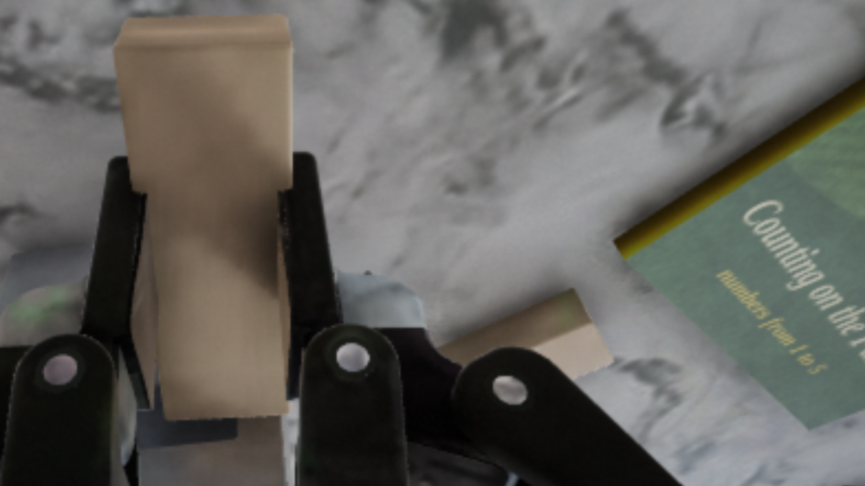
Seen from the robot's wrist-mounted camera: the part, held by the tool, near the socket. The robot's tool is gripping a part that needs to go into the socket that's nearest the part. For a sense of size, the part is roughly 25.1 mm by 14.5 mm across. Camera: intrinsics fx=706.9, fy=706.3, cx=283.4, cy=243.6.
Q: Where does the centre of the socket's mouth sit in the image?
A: (174, 412)
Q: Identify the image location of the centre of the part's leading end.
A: (228, 392)
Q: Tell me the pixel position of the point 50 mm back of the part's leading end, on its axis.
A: (214, 180)
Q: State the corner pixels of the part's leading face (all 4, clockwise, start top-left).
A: (169, 370), (287, 365), (291, 416), (164, 422)
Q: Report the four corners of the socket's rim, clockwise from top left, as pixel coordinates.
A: (115, 388), (235, 375), (237, 438), (108, 453)
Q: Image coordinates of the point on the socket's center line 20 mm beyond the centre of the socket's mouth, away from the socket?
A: (154, 354)
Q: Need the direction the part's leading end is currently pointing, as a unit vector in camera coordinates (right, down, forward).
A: [0.00, 0.83, 0.56]
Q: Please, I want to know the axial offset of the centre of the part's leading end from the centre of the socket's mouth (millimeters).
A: 5 mm
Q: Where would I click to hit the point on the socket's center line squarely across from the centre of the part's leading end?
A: (170, 400)
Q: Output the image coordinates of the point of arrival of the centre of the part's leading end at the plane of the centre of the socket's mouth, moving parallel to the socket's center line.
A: (231, 405)
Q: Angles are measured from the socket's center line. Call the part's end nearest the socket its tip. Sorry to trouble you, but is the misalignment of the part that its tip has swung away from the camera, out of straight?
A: No
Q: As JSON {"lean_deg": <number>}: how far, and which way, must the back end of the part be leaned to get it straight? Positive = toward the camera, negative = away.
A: {"lean_deg": 8}
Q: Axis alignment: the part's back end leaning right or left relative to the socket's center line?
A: right
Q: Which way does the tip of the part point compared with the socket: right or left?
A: Left
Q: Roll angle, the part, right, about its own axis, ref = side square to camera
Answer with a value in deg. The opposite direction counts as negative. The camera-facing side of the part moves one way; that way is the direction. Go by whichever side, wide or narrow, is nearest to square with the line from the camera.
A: -3
